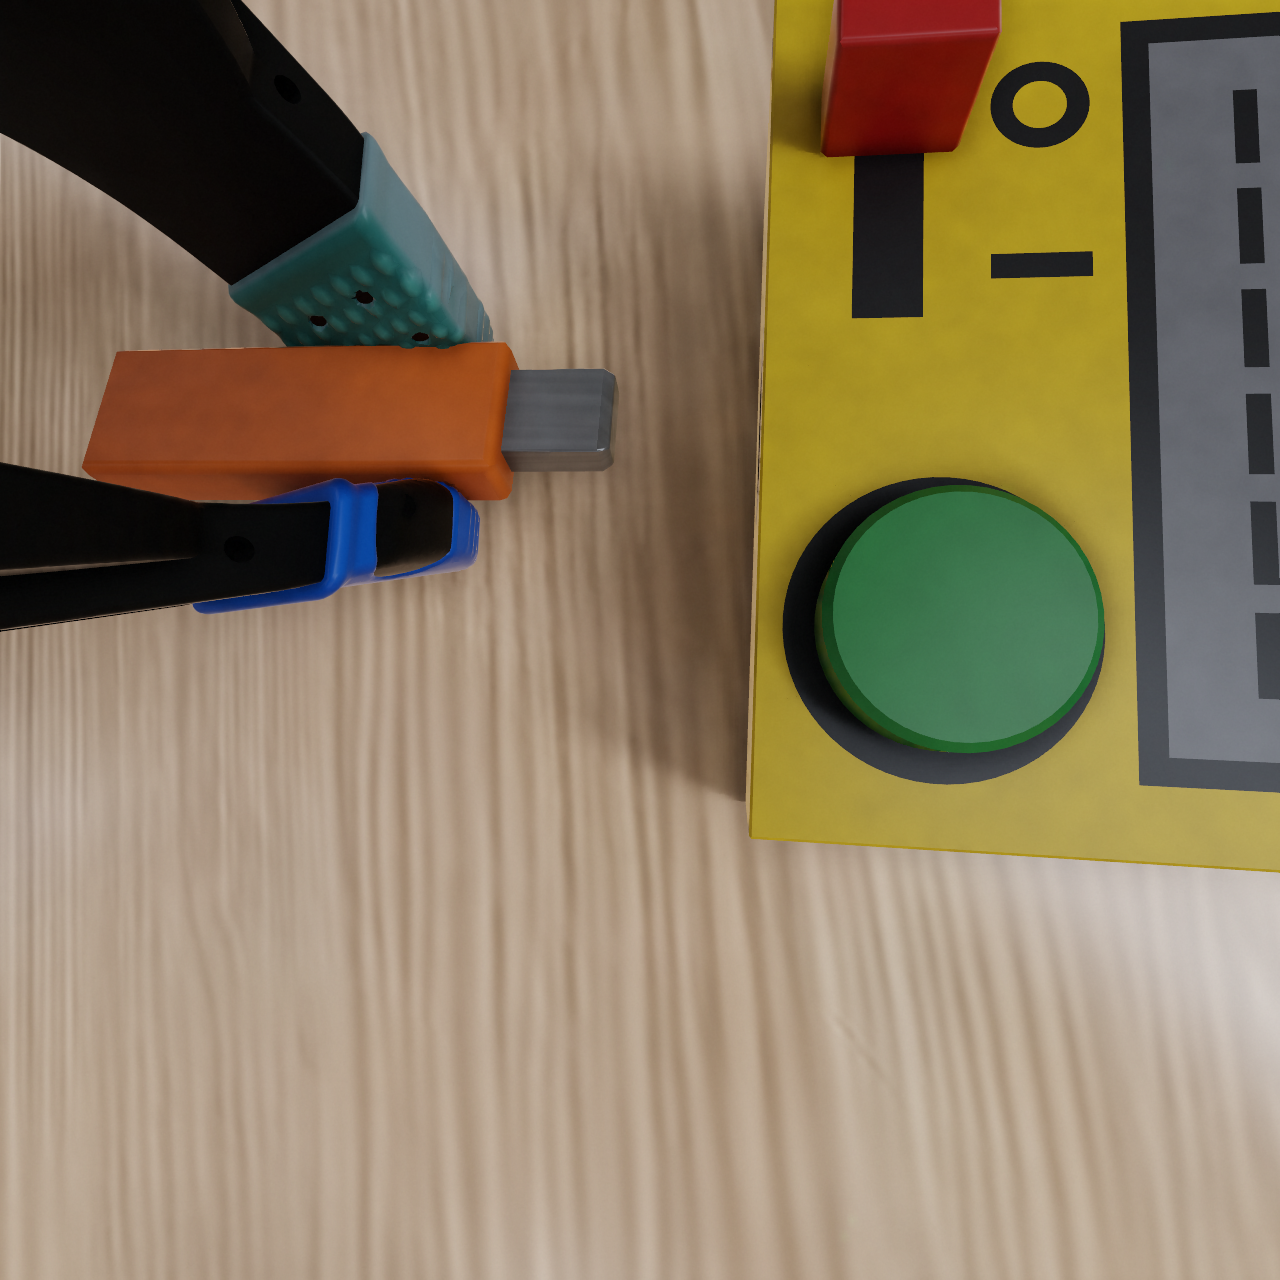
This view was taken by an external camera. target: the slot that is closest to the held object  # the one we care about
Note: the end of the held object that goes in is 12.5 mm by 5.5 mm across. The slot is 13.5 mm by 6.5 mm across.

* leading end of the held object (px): (614, 419)
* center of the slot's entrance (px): (759, 430)
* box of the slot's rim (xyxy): [757, 365, 762, 492]
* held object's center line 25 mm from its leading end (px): (432, 421)
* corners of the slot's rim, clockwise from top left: (762, 365), (759, 474), (757, 492), (760, 390)
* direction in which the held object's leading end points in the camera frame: [0.99, 0.02, -0.12]
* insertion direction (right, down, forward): [0.99, 0.03, -0.13]
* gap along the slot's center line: 19.0 mm
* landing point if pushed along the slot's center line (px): (760, 419)

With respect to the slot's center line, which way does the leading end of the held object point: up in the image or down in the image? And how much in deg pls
0°

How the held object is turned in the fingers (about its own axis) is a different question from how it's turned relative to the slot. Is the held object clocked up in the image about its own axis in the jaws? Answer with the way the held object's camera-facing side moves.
yes

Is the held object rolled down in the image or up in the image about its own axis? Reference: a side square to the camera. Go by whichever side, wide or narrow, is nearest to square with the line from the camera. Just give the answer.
up

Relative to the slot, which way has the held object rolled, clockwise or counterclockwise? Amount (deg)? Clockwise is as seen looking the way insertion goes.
11° counterclockwise

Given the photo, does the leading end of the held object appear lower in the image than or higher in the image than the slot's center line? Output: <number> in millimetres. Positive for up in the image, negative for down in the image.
1.4

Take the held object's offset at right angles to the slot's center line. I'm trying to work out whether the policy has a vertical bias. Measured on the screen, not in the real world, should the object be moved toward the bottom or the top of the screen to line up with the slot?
Bottom
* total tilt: 1°
